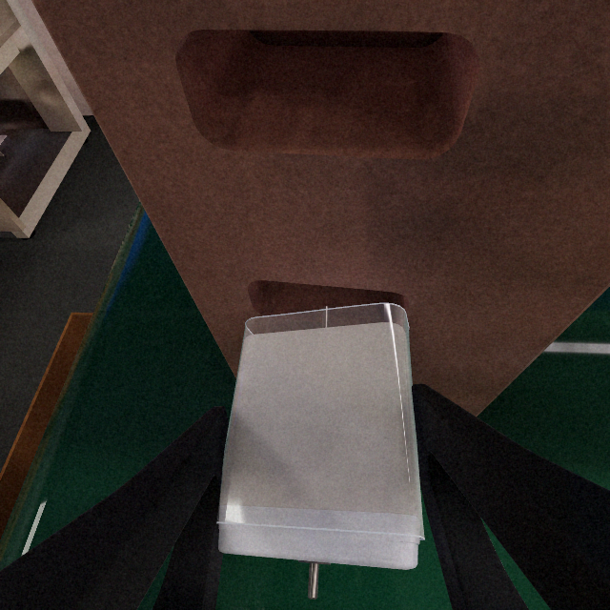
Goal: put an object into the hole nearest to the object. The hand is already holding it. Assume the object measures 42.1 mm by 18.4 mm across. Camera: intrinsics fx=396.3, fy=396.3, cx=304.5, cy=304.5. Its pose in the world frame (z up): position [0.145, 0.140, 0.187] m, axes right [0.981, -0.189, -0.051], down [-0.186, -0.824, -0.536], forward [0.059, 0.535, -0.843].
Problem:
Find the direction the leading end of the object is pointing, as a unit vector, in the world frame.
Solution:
[0.26, 0.97, 0.01]
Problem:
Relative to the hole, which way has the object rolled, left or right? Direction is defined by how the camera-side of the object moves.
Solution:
Left
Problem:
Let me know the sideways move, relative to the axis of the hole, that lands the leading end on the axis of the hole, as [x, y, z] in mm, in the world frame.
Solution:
[-0.1, 0.0, -0.1]
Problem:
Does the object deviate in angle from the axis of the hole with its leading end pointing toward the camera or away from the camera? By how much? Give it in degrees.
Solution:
0°
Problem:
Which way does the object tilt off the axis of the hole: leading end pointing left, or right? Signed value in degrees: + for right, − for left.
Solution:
-4
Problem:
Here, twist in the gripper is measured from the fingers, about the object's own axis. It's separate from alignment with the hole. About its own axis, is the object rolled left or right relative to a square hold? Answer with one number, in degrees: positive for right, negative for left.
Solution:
-16
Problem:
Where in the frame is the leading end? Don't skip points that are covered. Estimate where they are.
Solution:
(326, 307)
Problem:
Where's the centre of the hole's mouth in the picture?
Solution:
(326, 305)
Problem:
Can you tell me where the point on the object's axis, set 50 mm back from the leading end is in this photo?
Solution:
(316, 515)
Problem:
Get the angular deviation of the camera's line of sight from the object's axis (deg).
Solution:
59°
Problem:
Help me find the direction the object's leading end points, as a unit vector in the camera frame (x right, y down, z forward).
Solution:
[0.07, -0.85, 0.52]
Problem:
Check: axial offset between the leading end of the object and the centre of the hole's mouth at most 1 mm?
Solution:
Yes
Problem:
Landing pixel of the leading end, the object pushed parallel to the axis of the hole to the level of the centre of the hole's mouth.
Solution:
(326, 305)
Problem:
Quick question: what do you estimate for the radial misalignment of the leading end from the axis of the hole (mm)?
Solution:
0.2 mm
